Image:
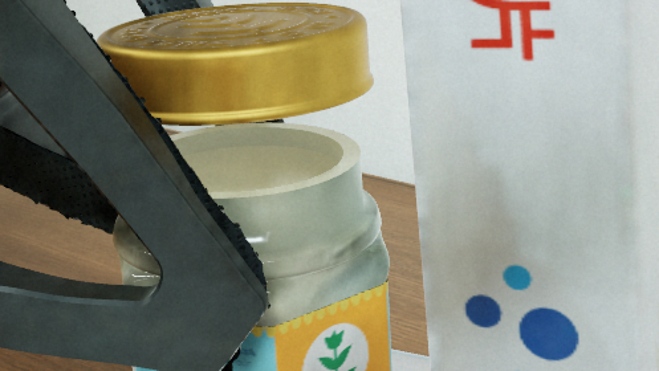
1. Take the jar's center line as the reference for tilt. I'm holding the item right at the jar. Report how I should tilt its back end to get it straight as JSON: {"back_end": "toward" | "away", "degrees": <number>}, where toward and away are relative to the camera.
{"back_end": "toward", "degrees": 3}
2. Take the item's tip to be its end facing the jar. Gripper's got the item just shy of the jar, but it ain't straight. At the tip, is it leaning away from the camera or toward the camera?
Toward
